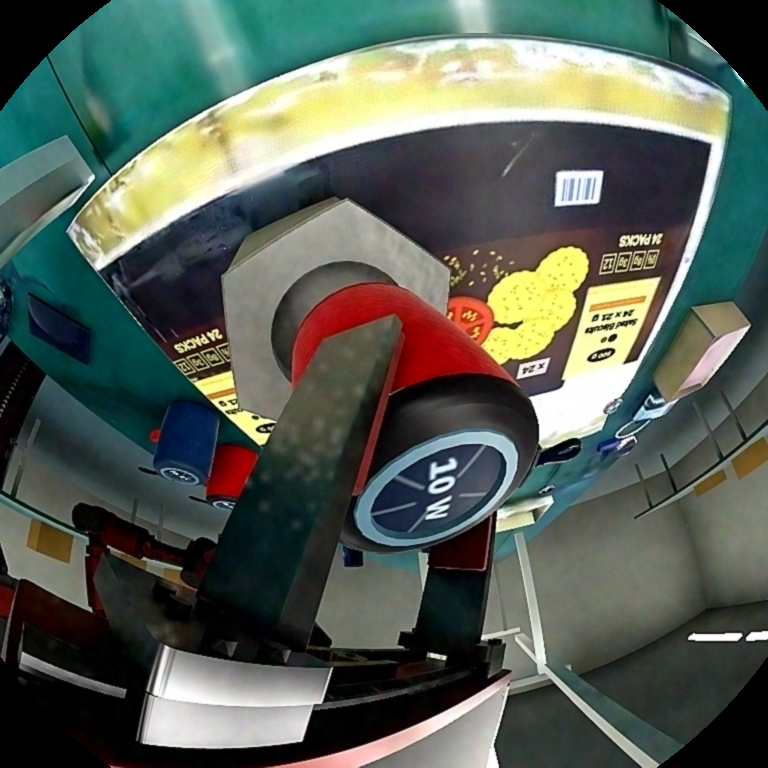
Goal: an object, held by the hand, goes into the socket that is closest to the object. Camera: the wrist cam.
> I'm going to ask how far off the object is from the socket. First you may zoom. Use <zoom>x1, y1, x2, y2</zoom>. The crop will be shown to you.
<zoom>240, 150, 590, 500</zoom>
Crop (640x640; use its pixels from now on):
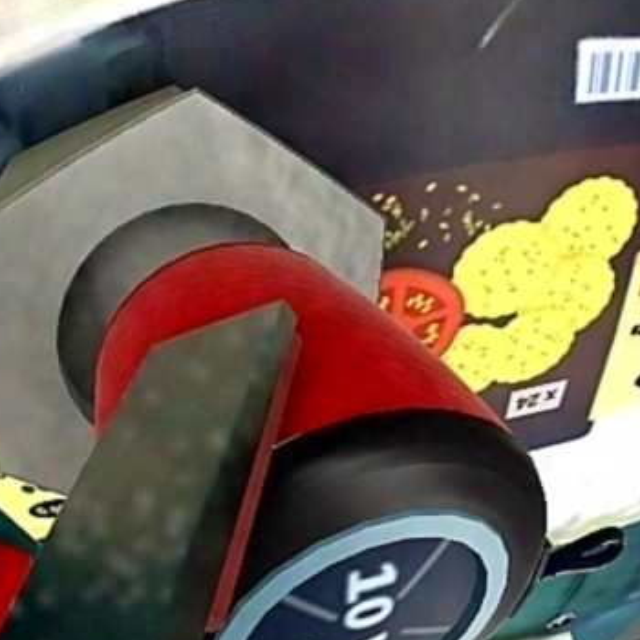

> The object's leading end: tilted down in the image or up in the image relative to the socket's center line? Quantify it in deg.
6.8° up

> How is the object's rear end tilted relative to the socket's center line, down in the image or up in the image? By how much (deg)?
6.8° down

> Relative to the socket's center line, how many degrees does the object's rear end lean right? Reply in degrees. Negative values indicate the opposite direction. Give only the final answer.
-4.5

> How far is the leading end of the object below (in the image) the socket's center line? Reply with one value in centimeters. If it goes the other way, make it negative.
+0.55

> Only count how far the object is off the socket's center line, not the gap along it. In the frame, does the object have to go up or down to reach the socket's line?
It has to go up in the frame.
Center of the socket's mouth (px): x=193, y=338
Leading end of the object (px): x=234, y=373
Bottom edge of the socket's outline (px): x=199, y=457
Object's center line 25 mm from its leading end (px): x=259, y=422
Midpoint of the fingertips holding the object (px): x=348, y=500
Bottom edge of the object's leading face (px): x=233, y=482
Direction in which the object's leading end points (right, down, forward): [-0.27, -0.53, 0.80]
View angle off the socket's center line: 22.1°
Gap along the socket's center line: 1.80 cm
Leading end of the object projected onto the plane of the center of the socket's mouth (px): x=215, y=353
